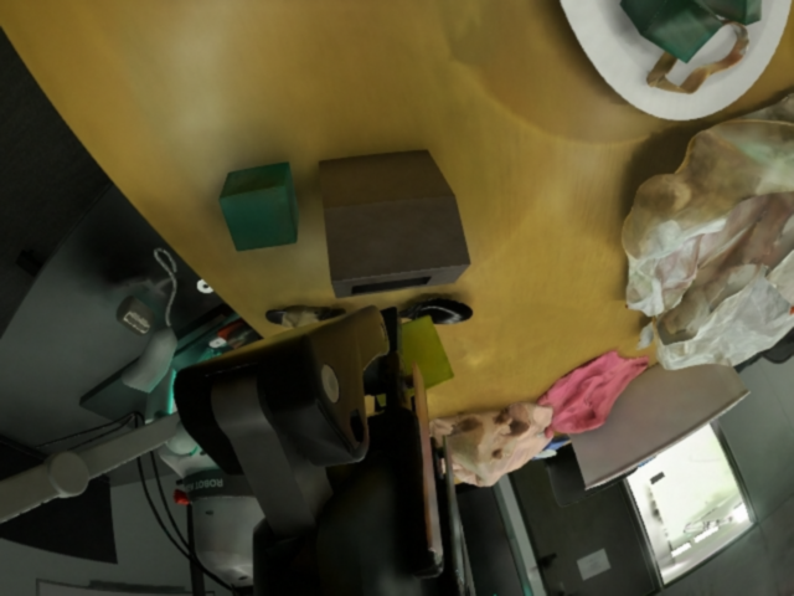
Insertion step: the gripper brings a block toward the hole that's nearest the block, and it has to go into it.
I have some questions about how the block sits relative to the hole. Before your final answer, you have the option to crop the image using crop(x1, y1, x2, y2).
crop(300, 240, 490, 430)
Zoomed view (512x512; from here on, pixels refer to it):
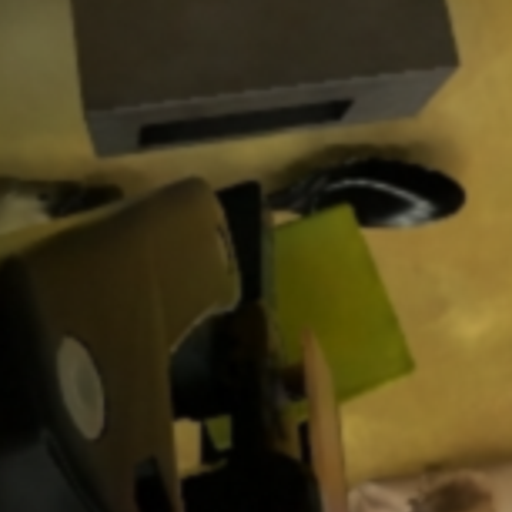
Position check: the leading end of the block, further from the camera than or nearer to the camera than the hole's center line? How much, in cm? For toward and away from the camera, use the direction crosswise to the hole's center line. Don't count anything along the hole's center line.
Can't tell exactly from this view: probably between 0.9 cm nearer and 0.1 cm further. A closer look or another angle would help.
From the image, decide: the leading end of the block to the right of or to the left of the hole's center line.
Left
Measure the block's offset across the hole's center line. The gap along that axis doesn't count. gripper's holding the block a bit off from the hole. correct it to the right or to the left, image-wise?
to the right
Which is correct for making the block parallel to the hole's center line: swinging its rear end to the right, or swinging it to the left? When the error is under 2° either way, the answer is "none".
Left
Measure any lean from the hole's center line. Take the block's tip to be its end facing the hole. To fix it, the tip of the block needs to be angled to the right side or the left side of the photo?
It needs to be angled to the right side.
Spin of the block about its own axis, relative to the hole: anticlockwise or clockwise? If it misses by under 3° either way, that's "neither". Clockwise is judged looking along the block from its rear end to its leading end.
Anticlockwise
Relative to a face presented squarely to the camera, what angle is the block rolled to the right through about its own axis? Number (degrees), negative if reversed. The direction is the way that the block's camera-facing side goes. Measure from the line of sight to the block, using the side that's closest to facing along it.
-3
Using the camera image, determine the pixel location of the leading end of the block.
(250, 238)
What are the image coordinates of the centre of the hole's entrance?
(244, 123)
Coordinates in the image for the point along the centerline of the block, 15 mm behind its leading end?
(284, 328)
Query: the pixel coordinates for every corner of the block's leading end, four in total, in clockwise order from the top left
(147, 272), (346, 195), (346, 205), (161, 277)
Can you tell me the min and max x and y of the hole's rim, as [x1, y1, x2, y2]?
[136, 97, 356, 147]
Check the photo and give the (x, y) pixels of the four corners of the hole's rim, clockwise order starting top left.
(136, 126), (356, 97), (341, 120), (138, 147)
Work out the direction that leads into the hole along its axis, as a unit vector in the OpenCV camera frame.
[-0.16, -0.97, 0.21]
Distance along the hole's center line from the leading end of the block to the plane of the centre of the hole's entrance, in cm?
1.9 cm
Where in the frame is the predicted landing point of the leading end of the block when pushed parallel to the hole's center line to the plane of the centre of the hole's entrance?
(231, 120)
